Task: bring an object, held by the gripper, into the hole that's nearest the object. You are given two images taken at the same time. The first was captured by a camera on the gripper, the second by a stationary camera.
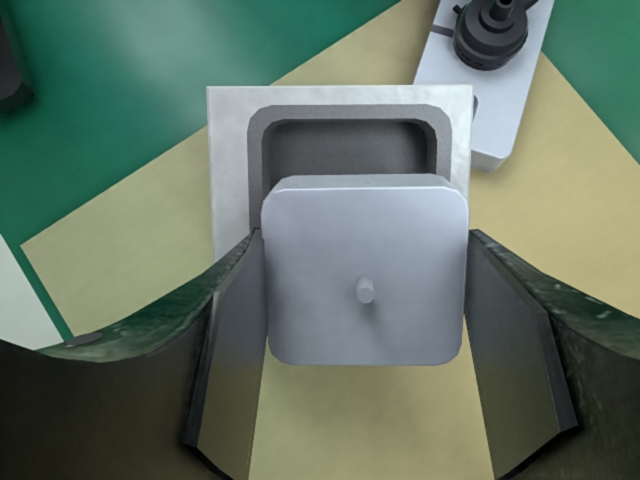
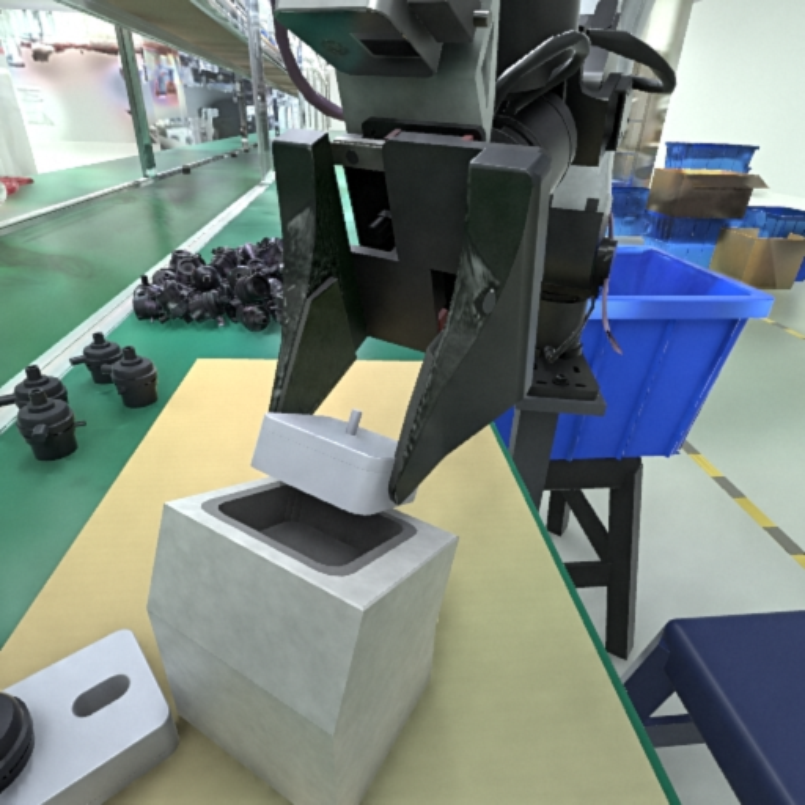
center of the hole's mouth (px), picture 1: [348, 202]
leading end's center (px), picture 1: [361, 257]
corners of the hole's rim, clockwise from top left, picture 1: [260, 119], [438, 118], [432, 281], [264, 280]
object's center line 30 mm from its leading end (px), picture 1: [365, 294]
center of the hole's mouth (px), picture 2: [315, 517]
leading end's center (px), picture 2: [336, 482]
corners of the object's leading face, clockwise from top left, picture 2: [242, 463], [318, 457], [419, 499], [361, 517]
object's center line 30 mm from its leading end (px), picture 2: [356, 412]
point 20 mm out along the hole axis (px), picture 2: [326, 468]
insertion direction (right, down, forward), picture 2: [-0.23, 0.96, 0.16]
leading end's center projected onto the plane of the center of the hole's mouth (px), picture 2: [331, 504]
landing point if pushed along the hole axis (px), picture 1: [360, 251]
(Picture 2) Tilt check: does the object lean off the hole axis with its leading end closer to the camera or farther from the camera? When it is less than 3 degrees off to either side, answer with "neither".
closer
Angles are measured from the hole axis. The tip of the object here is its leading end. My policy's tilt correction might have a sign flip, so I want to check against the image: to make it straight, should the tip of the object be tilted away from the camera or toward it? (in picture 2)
The tip should be tilted away from the camera.
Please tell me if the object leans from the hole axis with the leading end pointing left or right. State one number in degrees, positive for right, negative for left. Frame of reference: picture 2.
-4
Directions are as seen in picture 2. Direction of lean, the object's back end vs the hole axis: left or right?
right
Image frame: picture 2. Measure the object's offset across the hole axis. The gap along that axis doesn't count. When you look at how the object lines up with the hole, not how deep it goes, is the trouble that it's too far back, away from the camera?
Yes
